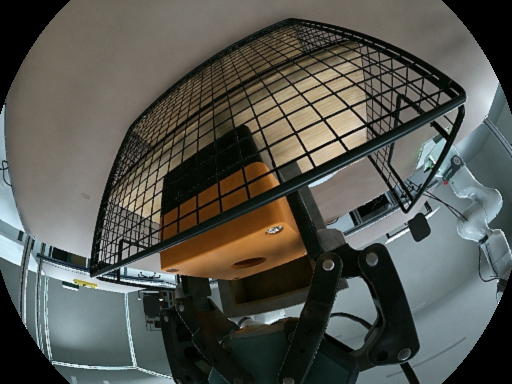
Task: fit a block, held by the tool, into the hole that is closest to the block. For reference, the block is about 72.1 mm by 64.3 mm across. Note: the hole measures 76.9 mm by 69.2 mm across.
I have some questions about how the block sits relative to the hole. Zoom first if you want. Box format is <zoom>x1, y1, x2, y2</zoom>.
<zoom>100, 120, 350, 370</zoom>
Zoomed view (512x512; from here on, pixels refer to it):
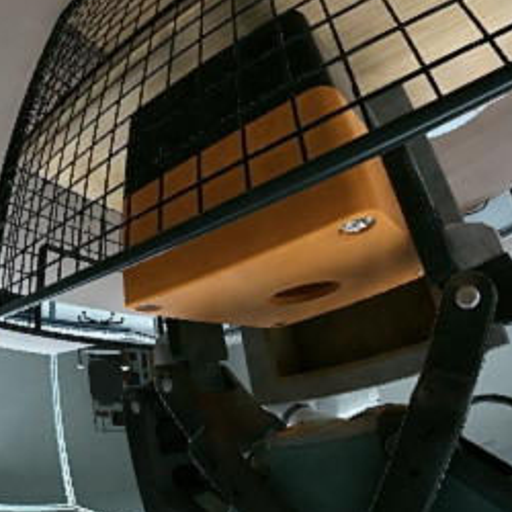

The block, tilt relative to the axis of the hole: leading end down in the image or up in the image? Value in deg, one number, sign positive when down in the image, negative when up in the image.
0

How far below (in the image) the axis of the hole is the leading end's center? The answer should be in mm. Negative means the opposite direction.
-22

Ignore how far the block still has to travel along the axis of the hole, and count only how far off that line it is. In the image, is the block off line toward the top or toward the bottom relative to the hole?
Toward the top

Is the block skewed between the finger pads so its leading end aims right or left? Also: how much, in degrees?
0 degrees

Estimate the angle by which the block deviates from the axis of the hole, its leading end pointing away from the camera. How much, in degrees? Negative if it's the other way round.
0

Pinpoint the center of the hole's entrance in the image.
[336, 285]

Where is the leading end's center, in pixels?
[331, 228]

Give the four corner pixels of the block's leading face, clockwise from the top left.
[251, 195], [382, 129], [439, 269], [278, 327]

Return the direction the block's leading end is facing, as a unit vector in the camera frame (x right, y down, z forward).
[0.45, 0.42, 0.79]

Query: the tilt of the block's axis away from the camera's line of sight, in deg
29 degrees

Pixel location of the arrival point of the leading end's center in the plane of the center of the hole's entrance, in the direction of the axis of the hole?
[348, 238]
